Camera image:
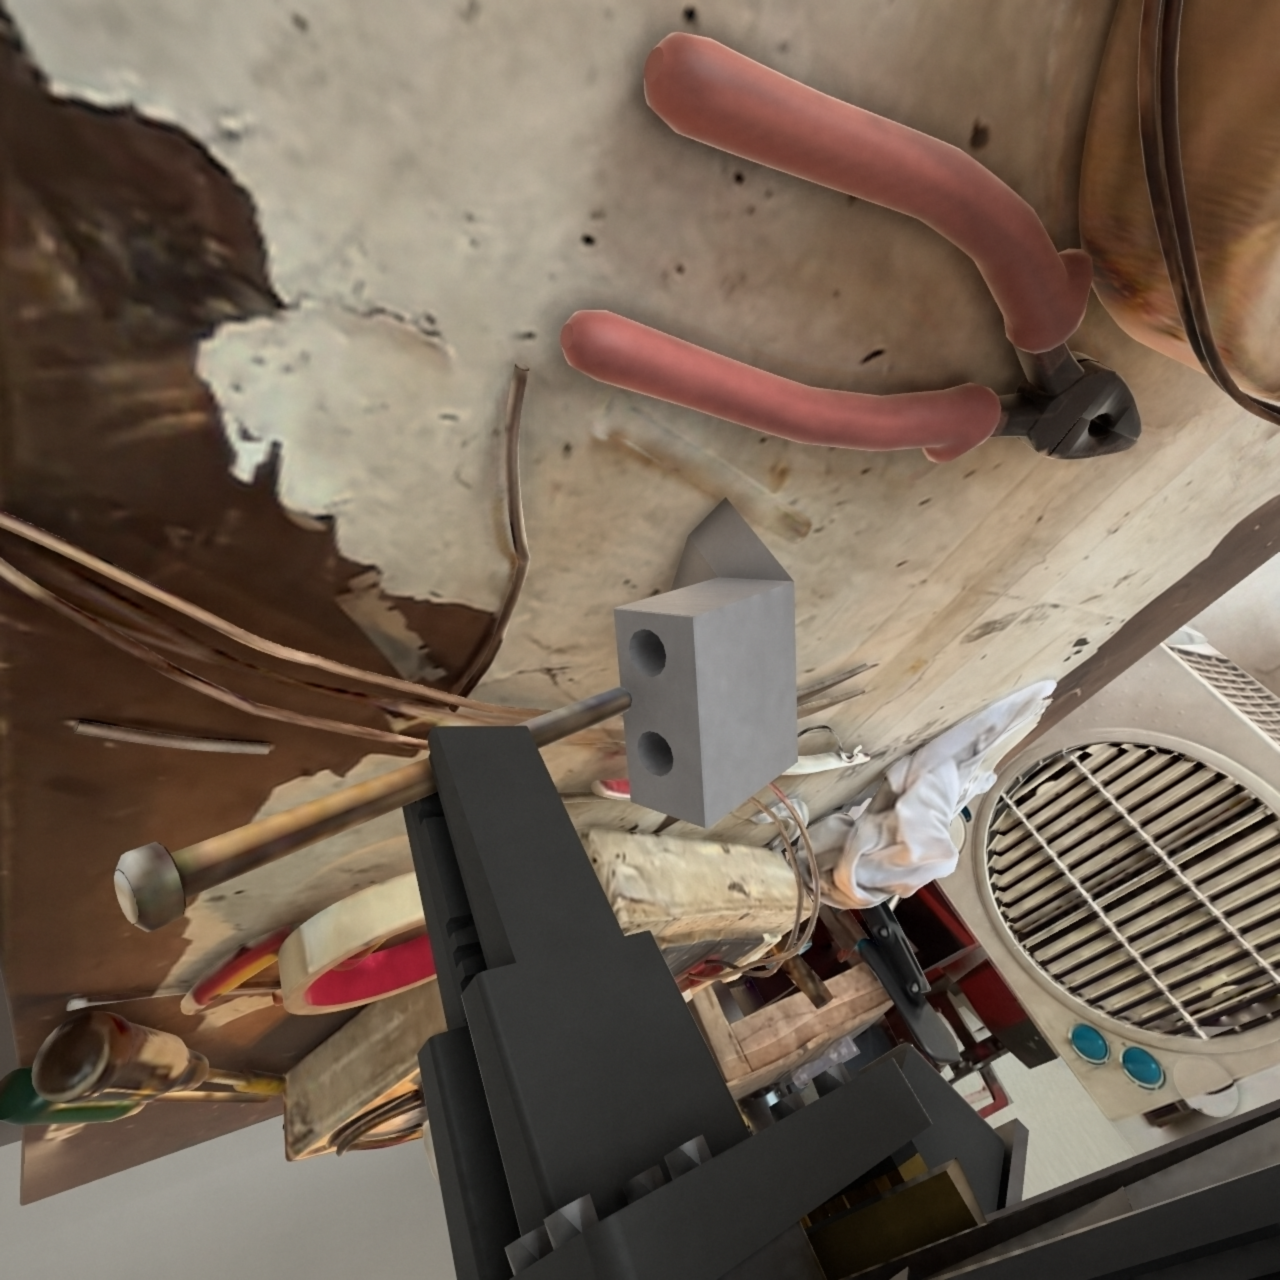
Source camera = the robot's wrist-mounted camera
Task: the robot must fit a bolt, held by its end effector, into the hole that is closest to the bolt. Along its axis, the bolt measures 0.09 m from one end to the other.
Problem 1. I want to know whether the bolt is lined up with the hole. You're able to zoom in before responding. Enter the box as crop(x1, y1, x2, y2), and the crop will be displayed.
crop(510, 620, 710, 820)
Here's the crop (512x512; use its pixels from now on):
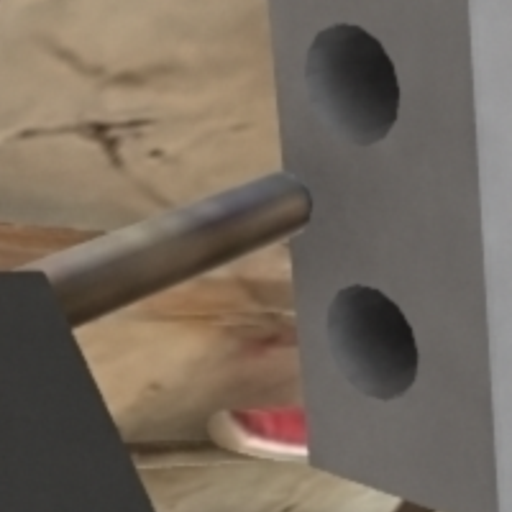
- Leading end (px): (293, 200)
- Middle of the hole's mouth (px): (351, 84)
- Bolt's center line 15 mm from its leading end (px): (174, 247)
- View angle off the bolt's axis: 41°
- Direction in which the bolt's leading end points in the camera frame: [0.59, -0.17, 0.79]
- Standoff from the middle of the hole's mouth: 7.6 mm
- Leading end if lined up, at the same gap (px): (291, 107)
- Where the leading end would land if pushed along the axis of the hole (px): (351, 174)

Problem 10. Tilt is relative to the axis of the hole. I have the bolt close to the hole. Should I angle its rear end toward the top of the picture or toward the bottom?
Bottom

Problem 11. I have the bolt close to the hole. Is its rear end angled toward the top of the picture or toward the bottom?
Top

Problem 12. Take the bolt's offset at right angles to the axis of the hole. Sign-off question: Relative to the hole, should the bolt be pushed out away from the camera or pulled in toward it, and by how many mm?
In toward the camera, 4.0 mm

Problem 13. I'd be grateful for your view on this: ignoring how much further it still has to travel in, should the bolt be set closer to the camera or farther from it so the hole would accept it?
closer

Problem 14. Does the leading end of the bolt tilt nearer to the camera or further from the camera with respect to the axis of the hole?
Further

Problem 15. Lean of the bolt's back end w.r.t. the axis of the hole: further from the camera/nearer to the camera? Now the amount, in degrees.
6° nearer
